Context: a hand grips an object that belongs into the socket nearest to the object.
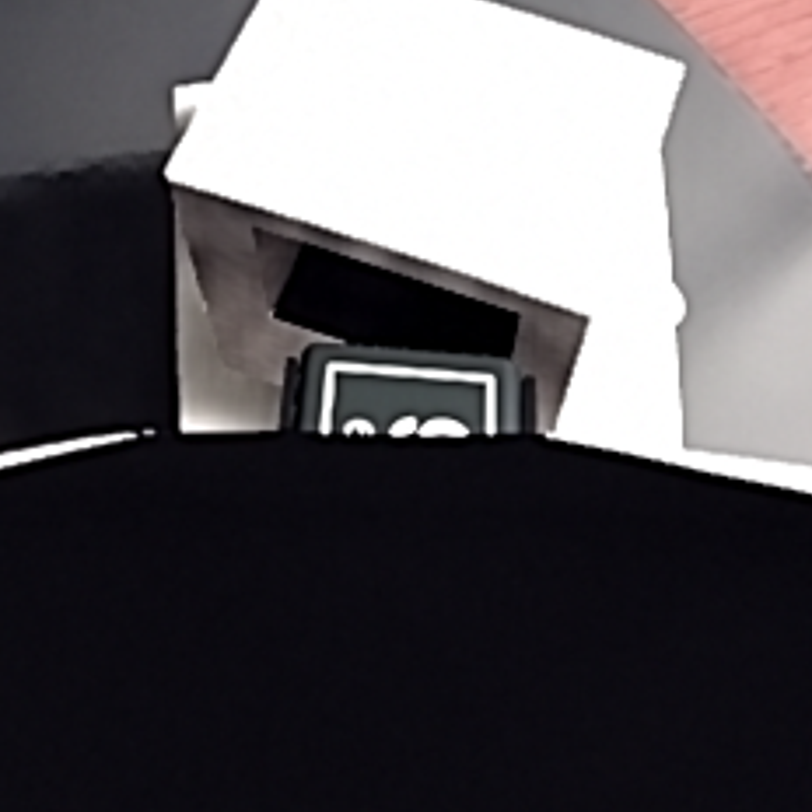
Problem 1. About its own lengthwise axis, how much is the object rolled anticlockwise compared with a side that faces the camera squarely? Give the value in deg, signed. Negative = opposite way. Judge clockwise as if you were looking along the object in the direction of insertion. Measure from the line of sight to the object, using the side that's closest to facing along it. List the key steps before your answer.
Across its leading end, its midline runs from (290, 380) to (523, 398)
Square to the camera, that would run from (290, 383) to (523, 395)
So it's rolled about 2° clockwise
Final answer: -2
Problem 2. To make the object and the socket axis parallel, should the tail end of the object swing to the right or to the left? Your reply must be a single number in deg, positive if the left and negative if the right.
15
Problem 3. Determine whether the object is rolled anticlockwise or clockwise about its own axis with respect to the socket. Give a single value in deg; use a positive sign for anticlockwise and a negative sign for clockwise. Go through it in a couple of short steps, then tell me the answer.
Across its leading end, its midline runs from (290, 380) to (523, 398)
Matched to the socket, that would run from (290, 381) to (523, 397)
So it's rolled about 1° clockwise
Final answer: -1
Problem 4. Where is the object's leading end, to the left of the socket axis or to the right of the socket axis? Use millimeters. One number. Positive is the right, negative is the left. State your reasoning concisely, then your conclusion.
Leading end at (406, 388), socket at (384, 314)
Gap along the axis ≈ 7.7 mm
Pushed straight in, it lands at (428, 336)
Its miss has a component of 48.9 px to the right
Scale that way ≈ 8.03 px/mm
Offset = 48.9 / 8.03 = 6.1 mm
Final answer: 6.1
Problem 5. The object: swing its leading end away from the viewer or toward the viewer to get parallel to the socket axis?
toward
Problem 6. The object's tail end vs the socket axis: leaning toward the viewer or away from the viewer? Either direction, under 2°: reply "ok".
toward
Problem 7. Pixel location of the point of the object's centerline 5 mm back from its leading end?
(405, 421)
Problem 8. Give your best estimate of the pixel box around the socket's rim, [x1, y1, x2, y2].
[252, 225, 520, 396]
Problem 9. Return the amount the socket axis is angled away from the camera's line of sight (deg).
65
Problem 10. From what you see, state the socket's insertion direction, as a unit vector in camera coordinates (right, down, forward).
[0.36, -0.90, 0.24]
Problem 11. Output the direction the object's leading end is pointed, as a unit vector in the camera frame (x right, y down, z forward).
[0.05, -0.87, 0.50]
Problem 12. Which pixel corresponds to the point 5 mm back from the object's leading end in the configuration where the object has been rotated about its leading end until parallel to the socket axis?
(392, 424)
